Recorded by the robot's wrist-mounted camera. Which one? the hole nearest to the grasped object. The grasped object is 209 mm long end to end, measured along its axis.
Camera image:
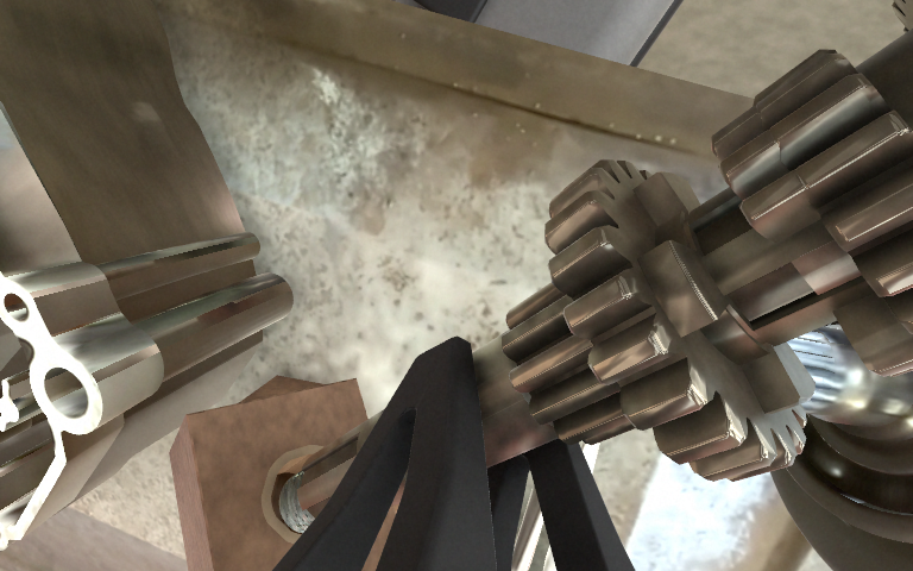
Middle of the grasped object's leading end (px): (305, 502)
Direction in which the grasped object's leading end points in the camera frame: [-0.63, 0.49, 0.61]
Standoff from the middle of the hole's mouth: 2.2 mm
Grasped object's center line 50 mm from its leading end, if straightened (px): (371, 469)
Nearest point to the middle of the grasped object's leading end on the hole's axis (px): (312, 491)
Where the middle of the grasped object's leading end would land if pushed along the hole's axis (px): (303, 503)

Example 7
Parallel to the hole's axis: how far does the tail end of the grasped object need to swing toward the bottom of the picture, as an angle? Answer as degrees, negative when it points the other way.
0

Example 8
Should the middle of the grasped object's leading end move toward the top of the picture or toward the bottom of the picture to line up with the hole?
Up

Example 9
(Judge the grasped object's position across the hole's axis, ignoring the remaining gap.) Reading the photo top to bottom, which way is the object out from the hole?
Toward the bottom

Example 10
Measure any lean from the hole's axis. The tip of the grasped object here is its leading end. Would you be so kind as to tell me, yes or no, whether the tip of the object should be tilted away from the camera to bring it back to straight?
Yes

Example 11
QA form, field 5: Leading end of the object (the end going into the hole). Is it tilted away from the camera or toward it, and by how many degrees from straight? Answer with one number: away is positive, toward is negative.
-11°

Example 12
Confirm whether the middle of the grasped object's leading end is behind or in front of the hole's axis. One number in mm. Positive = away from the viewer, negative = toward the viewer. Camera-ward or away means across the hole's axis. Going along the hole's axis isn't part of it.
-2.9
